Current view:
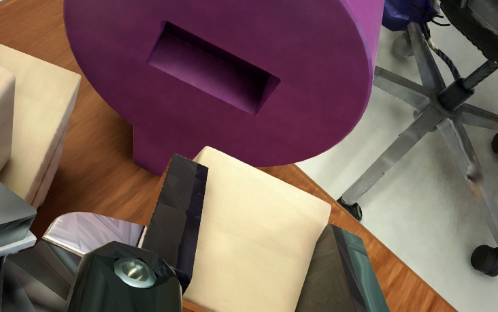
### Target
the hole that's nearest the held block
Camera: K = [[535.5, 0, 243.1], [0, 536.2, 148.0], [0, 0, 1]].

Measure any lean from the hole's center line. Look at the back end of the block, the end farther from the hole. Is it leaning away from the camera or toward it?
Away

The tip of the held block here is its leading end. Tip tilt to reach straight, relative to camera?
14.8° away from the camera.

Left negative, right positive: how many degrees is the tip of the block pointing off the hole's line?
2.4°

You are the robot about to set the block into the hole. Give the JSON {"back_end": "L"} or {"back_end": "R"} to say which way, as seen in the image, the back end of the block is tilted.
{"back_end": "L"}

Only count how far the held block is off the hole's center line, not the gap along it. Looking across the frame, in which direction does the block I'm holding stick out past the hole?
To the right.

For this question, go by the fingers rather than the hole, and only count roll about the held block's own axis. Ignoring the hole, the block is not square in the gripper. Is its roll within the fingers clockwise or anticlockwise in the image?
Clockwise

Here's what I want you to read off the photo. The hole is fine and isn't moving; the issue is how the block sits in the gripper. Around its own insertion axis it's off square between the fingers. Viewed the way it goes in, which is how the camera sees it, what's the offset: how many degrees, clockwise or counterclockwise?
2.0 degrees clockwise

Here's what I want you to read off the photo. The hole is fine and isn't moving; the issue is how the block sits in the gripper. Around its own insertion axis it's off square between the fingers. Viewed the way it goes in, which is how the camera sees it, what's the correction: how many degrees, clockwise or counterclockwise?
2.0 degrees counterclockwise
